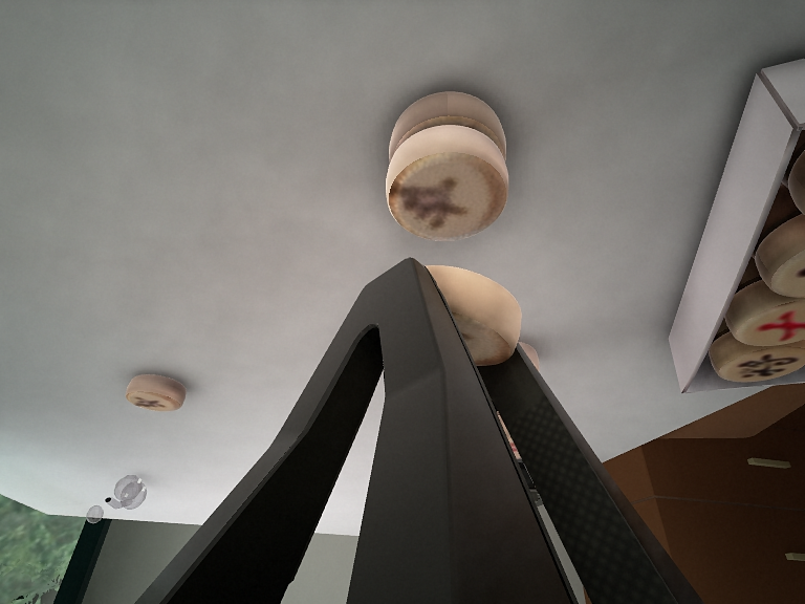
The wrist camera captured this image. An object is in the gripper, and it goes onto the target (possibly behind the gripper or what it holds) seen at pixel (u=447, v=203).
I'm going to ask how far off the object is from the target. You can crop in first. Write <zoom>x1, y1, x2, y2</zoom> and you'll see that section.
<zoom>290, 100, 610, 420</zoom>
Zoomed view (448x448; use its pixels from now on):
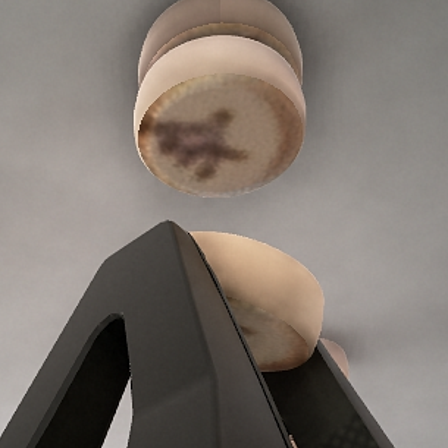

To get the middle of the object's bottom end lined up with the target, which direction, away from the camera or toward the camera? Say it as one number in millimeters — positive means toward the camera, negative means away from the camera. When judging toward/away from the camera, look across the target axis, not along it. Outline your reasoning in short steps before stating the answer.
Leading end at (235, 276), target at (219, 145)
Gap along the axis ≈ 18.9 mm
Pushed straight on, it lands at (230, 183)
Its miss has a component of 38.6 px away from the camera
Scale that way ≈ 4.56 px/mm
Offset = 38.6 / 4.56 = 8.5 mm
=> +8.5

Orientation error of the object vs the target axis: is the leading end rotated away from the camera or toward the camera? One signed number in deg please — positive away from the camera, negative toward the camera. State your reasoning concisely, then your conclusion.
If it were straight, the object would be seen about 55° from end-on
It's seen about 62° from end-on
Its rear end leans 62 - 55 = 7° away from the camera, so its leading end points toward the camera
=> -7

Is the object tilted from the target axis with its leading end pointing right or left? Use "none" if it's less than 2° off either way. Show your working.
Leading end at (235, 276)
10 mm back along its center line: (217, 337)
If it were straight, that would be at (238, 336)
The difference has a component of 20.8 px left
At about 7.26 px/mm, that's 20.8 / 7.26 = 2.9 mm
Its rear end leans asin(2.9 / 10) = 17° that way, so its leading end points right
=> Right
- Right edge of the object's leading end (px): (325, 295)
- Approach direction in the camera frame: [0.03, -0.82, 0.57]
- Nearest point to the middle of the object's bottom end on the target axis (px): (223, 241)
